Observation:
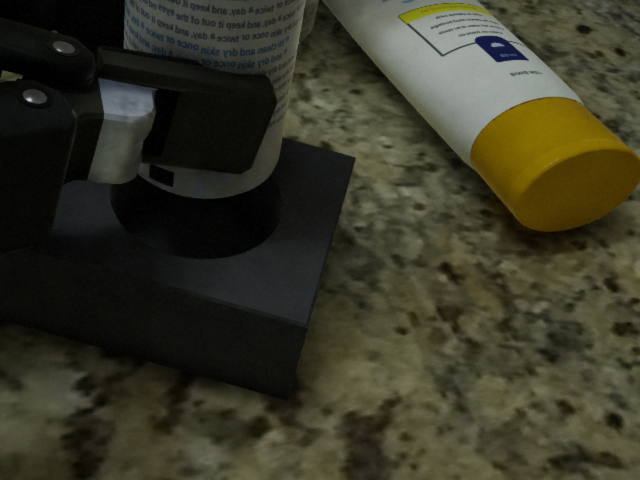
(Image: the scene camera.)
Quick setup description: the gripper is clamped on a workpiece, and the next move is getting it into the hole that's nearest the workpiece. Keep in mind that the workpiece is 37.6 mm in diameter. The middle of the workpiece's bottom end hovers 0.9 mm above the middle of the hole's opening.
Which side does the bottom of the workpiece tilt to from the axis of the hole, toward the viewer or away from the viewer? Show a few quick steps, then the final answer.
If it were straight, the workpiece would be seen about 50° from end-on
It's seen about 53° from end-on
Its top leans 53 - 50 = 3° away from the viewer, so its bottom points toward the viewer
Final answer: toward
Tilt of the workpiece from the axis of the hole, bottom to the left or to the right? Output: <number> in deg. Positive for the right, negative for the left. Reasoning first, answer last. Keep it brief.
Bottom at x=200, y=155
30 mm back along its center line: x=211, y=47
If it were straight, that would be at x=213, y=51
The difference has a component of 2.5 px to the left
At about 4.6 px/mm, that's 2.5 / 4.6 = 0.5 mm
Its top leans asin(0.5 / 30) = 1° that way, so its bottom points to the right
Final answer: 1
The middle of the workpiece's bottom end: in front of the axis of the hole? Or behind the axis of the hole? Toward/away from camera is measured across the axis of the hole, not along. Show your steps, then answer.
Bottom at x=200, y=155, hole at x=198, y=196
Gap along the axis ≈ 0.9 mm
Pushed straight in, it lands at x=200, y=158
Its miss has a component of 37.9 px away from the viewer
Scale that way ≈ 2.79 px/mm
Offset = 37.9 / 2.79 = 13.6 mm
Final answer: behind
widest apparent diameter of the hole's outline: 173 px
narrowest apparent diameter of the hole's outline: 116 px
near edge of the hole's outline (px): x=190, y=258
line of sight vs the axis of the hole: 47 degrees
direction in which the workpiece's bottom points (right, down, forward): [-0.16, 0.74, 0.66]
